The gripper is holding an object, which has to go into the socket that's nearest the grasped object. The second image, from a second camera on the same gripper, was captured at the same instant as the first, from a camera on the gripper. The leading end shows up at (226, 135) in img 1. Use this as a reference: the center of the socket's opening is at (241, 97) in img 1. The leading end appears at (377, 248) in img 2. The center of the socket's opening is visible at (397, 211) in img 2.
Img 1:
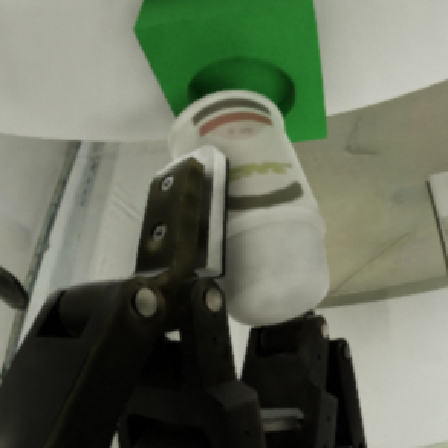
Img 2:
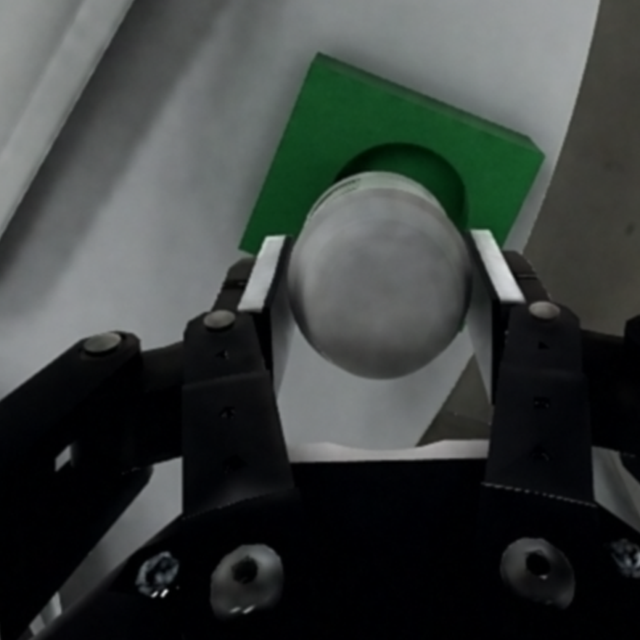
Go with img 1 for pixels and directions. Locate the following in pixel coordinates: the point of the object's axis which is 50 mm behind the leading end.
(262, 246)

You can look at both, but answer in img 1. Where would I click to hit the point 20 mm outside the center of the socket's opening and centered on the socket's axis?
(240, 134)

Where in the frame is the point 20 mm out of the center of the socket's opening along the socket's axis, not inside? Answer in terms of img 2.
(400, 236)

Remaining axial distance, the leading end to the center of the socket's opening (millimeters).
24.1 mm

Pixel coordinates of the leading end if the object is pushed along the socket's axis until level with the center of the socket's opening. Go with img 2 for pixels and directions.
(377, 216)

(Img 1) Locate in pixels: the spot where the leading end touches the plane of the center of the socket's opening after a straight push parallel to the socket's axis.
(228, 90)

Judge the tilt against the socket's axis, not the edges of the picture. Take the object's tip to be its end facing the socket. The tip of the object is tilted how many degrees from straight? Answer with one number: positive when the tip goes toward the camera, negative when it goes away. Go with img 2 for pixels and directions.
-17°

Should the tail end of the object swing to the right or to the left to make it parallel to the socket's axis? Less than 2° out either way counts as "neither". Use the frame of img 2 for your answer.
neither

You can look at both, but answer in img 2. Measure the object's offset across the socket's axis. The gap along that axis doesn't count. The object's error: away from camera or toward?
Away from the camera.

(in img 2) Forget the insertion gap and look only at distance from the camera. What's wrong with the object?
Too far from the camera.

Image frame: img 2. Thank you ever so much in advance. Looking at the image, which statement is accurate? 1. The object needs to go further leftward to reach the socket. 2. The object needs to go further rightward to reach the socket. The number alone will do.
2
